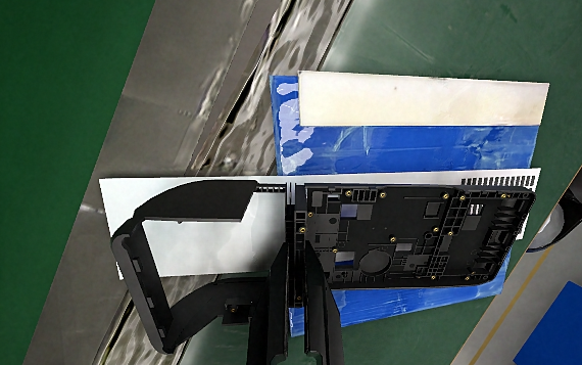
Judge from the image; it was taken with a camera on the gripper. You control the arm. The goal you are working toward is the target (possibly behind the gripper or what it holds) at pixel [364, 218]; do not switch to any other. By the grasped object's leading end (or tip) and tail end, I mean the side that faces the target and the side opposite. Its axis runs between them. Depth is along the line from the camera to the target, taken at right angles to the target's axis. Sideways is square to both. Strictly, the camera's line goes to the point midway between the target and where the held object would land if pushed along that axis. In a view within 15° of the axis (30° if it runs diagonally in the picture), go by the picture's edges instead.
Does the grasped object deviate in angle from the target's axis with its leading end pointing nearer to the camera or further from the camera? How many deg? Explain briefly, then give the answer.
Leading end at (366,234)
30 mm back along its center line: (380,268)
If it were straight, that would be at (388,258)
The difference has a component of 2.7 px further from the camera
At about 1.48 px/mm, that's 2.7 / 1.48 = 1.8 mm
Its tail end leans asin(1.8 / 30) = 3° that way, so its leading end points nearer to the camera
Final answer: Nearer, 3 deg
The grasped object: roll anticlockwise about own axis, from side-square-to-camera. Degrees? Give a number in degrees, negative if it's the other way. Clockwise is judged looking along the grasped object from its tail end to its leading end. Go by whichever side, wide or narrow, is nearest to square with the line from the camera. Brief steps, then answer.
Across its leading end, its midline runs from (209,235) to (501,232)
Square to the camera, that would run from (233,285) to (514,176)
So it's rolled about 26° clockwise
Final answer: -26
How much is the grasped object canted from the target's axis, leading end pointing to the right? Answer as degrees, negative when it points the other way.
13
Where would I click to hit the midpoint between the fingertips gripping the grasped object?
(299,238)
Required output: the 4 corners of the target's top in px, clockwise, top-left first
(96,178), (541,168), (522,241), (120,287)
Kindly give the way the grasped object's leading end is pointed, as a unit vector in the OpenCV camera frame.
[-0.11, -0.45, 0.89]
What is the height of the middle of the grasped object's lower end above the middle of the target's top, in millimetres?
19.3 mm
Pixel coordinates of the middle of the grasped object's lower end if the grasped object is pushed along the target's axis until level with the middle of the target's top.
(356,222)
